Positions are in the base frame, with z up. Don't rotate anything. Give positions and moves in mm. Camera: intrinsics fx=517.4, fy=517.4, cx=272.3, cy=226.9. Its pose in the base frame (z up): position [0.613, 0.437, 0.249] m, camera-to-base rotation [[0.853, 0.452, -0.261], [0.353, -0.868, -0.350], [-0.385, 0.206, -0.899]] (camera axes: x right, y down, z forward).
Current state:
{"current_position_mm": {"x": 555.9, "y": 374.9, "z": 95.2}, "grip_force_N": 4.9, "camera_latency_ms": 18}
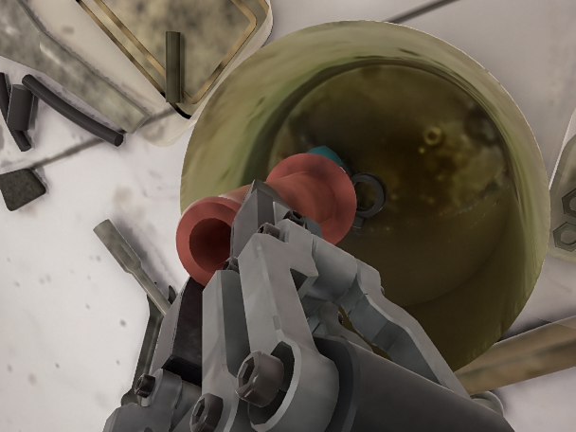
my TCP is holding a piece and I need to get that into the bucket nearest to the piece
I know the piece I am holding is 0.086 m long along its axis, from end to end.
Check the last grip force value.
4.9 N
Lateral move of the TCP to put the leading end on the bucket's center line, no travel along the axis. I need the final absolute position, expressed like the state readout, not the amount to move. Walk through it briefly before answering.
Now at {"x": 555.9, "y": 374.9, "z": 95.2}
Move by {"x": 14.6, "y": -1.6, "z": 0.0}
x: 555.9 + 14.6 = 570.5
y: 374.9 - 1.6 = 373.3
z: 95.2 + 0.0 = 95.2
Answer: {"x": 570.5, "y": 373.3, "z": 95.2}
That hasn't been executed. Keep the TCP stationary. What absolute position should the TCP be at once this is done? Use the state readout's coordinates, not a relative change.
{"x": 555.9, "y": 374.9, "z": 95.2}
